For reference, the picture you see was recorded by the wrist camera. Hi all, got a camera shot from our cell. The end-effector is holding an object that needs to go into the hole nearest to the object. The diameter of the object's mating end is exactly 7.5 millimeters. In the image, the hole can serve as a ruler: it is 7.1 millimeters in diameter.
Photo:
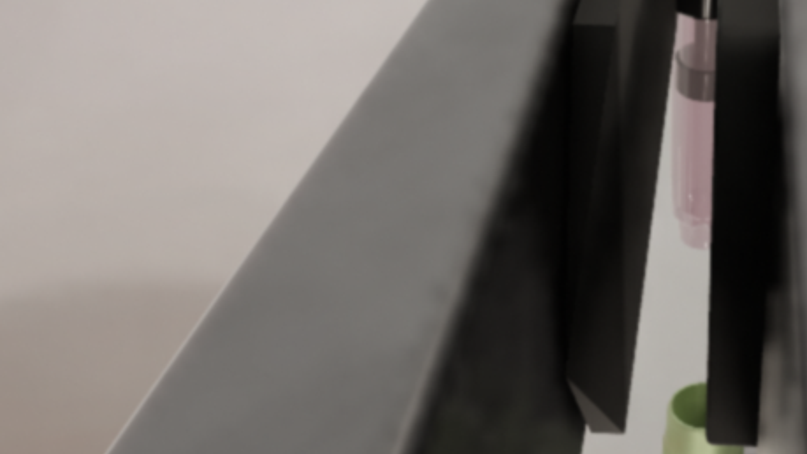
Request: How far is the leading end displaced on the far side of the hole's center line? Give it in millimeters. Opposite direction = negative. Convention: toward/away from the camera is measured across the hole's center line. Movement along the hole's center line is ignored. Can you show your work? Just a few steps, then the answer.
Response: Leading end at [702, 232], hole at [704, 405]
Gap along the axis ≈ 17.3 mm
Pushed straight in, it lands at [699, 370]
Its miss has a component of 35.0 px further from the camera
Scale that way ≈ 5.84 px/mm
Offset = 35.0 / 5.84 = 6.0 mm
=> 6.0
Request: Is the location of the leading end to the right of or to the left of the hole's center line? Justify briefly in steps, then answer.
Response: Leading end at [702, 232], hole at [704, 405]
Gap along the axis ≈ 17.3 mm
Pushed straight in, it lands at [699, 370]
Its miss has a component of 6.4 px to the left
Scale that way ≈ 8.82 px/mm
Offset = 6.4 / 8.82 = 0.7 mm
=> Left
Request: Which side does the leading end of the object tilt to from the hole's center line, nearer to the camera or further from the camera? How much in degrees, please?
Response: Further, 13°
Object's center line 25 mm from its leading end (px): [707, 40]
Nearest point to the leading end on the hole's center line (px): [708, 260]
